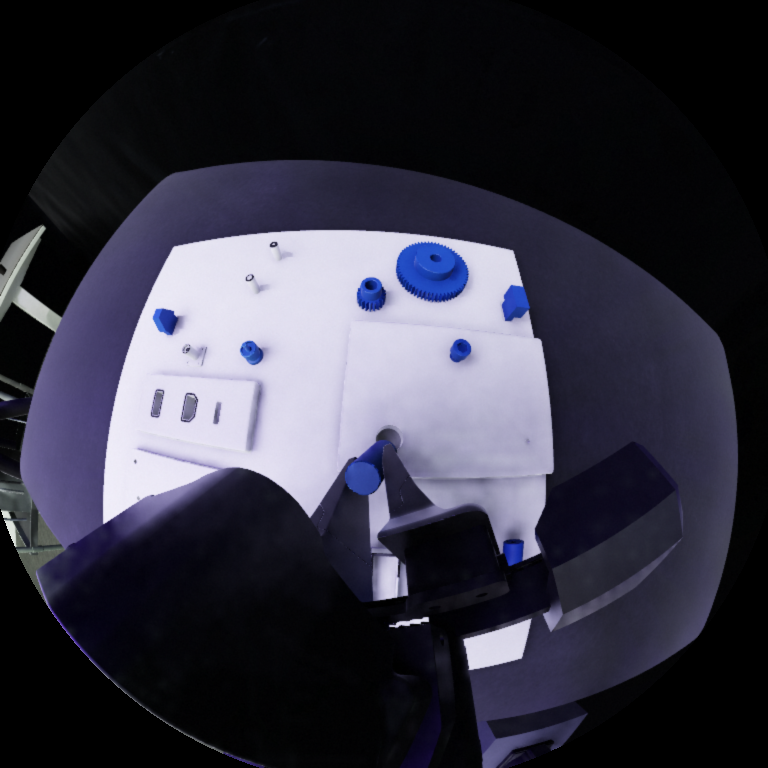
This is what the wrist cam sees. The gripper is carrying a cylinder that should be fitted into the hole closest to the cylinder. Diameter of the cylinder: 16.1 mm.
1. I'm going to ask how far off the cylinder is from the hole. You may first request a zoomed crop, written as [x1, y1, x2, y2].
[340, 400, 440, 500]
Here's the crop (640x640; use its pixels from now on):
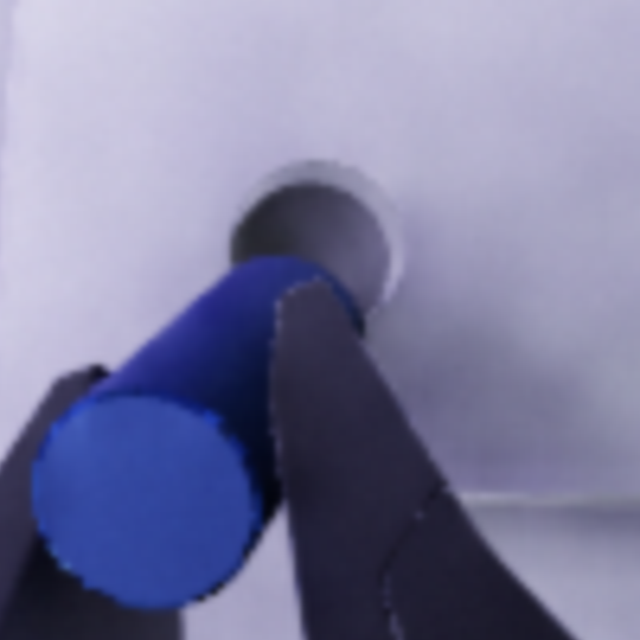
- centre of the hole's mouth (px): (318, 246)
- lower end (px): (281, 338)
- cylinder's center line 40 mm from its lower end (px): (176, 463)
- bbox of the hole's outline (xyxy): [230, 160, 404, 333]
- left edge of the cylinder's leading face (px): (197, 333)
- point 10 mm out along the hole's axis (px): (325, 234)
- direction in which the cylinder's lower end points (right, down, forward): [0.19, 0.01, 0.98]

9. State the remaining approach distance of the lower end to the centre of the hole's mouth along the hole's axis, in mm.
Unclear when looking along the axis: roughly 0 to 17 mm. A look from the side would help.
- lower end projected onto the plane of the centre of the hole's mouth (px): (280, 340)

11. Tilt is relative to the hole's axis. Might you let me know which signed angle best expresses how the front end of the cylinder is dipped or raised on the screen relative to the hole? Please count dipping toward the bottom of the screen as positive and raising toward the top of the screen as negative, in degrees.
-17°

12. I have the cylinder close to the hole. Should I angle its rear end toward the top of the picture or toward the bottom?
Top

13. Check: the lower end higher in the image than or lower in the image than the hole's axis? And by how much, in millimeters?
lower, 9.1 mm

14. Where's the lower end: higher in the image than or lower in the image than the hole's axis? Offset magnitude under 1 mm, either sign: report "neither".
lower

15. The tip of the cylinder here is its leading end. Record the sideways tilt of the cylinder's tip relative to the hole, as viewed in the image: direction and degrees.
Right, 13°

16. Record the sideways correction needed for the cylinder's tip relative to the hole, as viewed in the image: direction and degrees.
Left, 13°
